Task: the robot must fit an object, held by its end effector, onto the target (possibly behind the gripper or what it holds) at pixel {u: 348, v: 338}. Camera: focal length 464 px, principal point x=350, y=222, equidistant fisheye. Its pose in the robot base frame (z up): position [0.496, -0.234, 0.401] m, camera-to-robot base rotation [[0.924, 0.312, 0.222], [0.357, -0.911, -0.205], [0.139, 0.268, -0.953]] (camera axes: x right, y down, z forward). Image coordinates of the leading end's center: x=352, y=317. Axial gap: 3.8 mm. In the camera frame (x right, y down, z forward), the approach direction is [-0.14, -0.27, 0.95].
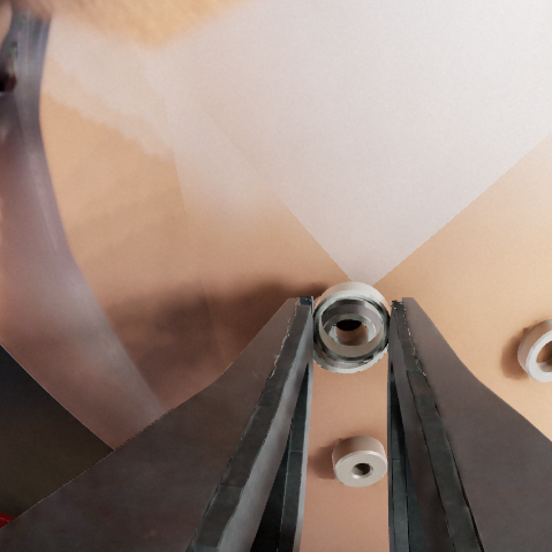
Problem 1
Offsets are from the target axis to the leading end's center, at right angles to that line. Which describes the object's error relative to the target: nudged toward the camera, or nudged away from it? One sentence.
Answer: It's nudged toward the camera.
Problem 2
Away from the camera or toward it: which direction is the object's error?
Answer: Toward the camera.
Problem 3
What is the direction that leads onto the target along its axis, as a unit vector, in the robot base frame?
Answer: [0.00, 0.00, -1.00]
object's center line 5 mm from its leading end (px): x=351, y=325
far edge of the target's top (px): x=359, y=372
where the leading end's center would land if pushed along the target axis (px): x=349, y=310
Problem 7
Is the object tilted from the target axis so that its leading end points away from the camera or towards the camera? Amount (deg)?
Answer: 7.9 degrees away
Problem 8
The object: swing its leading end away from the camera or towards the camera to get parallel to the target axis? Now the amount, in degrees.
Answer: 7.9 degrees towards
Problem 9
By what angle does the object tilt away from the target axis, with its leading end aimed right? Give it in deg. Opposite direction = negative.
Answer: +7.9
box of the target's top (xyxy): [304, 298, 391, 374]
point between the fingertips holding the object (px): x=351, y=320
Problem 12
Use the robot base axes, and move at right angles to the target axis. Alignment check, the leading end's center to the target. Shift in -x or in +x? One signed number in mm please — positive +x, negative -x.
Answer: +2.6
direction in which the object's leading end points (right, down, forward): [0.03, -0.17, 0.98]
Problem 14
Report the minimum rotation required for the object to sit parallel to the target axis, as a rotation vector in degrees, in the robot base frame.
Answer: [2, 11, 0]
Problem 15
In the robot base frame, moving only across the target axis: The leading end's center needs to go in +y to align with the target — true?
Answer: no
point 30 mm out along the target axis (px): x=370, y=416
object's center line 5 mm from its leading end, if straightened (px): x=355, y=327
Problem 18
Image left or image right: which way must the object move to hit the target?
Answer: Image left
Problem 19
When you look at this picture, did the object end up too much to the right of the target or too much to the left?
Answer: right
